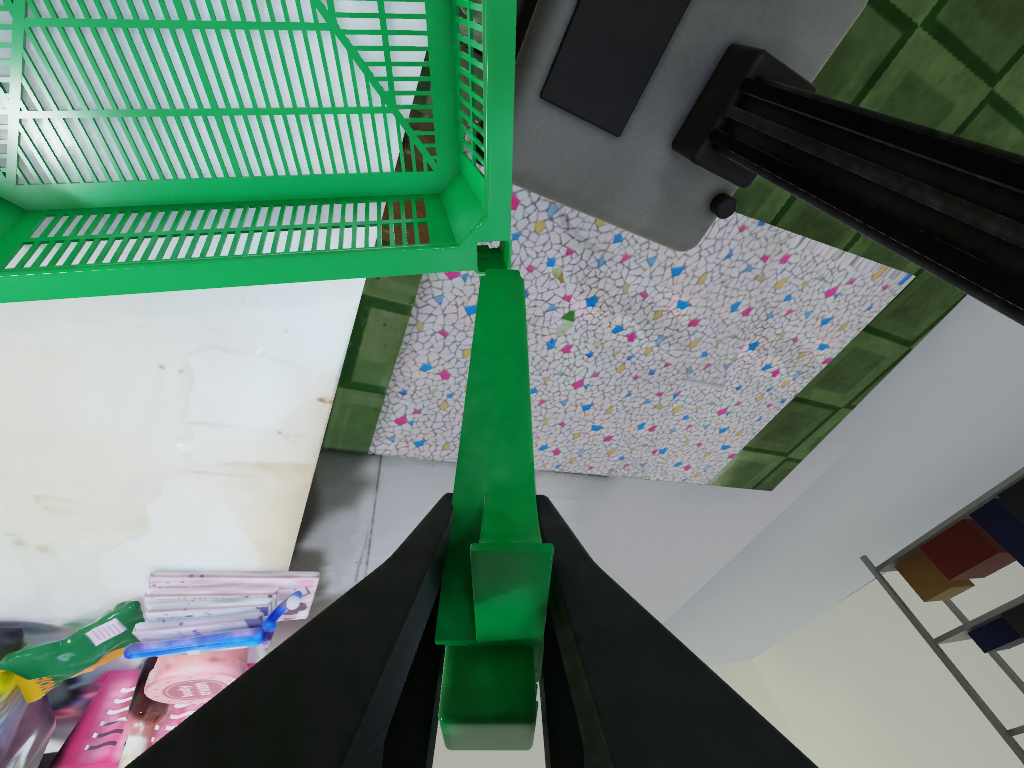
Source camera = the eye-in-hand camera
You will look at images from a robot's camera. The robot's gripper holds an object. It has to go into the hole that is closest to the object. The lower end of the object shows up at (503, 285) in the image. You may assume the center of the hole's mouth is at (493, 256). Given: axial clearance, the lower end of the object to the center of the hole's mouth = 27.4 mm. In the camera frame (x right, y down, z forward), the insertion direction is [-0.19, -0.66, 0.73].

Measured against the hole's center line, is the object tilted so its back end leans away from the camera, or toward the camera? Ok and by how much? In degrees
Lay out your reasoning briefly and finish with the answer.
Leading end at (503, 285)
50 mm back along its center line: (501, 342)
If it were straight, that would be at (526, 350)
The difference has a component of 14.1 px toward the camera
At about 2.04 px/mm, that's 14.1 / 2.04 = 6.9 mm
Its back end leans asin(6.9 / 50) = 8° that way, so its leading end points away from the camera
Answer: Toward, 8 degrees
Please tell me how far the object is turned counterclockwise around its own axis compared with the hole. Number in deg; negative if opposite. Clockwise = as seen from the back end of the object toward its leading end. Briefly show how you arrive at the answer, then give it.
Across its leading end, its midline runs from (486, 284) to (519, 285)
Matched to the hole, that would run from (486, 284) to (519, 285)
So it's rolled about 0°
Answer: 0
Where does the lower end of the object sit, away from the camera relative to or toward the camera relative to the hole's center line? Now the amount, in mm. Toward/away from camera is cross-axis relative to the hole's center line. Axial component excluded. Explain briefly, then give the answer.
Leading end at (503, 285), hole at (493, 256)
Gap along the axis ≈ 27.4 mm
Pushed straight in, it lands at (493, 257)
Its miss has a component of 1.5 px away from the camera
Scale that way ≈ 1.81 px/mm
Offset = 1.5 / 1.81 = 0.8 mm
Answer: Away, 0.8 mm
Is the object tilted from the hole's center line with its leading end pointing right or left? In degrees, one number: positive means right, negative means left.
9
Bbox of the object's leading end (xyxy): [485, 269, 520, 300]
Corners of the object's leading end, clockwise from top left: (485, 269), (520, 269), (519, 300), (486, 300)
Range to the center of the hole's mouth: 24.1 cm
